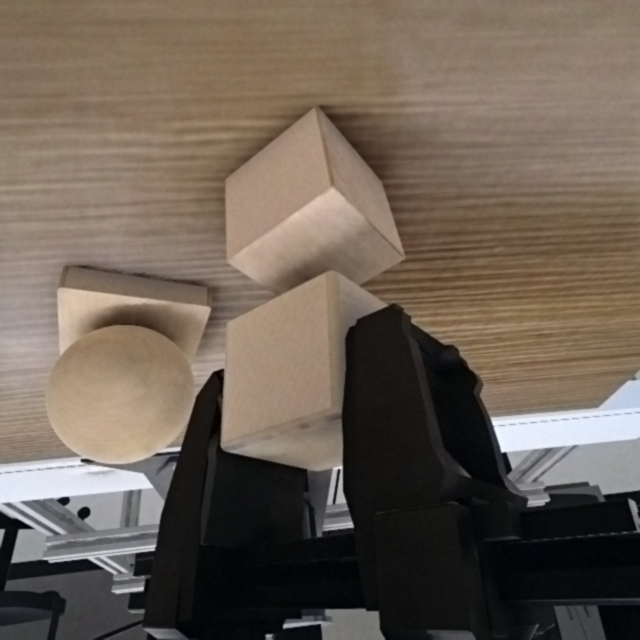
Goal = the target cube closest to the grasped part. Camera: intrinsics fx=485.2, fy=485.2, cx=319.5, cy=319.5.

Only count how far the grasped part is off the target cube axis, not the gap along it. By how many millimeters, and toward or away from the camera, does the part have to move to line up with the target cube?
8.1 mm toward the camera.

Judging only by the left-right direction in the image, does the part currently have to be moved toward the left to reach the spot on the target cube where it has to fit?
No

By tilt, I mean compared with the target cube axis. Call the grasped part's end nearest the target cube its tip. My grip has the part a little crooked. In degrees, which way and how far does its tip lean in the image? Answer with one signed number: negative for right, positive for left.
-5.5°

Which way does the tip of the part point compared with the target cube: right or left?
Right

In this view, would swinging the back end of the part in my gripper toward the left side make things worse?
Yes

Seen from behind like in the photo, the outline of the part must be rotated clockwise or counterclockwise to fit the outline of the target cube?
clockwise

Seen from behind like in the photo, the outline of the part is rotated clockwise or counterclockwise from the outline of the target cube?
counterclockwise

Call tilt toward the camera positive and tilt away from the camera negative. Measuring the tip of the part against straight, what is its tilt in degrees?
+6.2°

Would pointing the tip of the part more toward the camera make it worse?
Yes
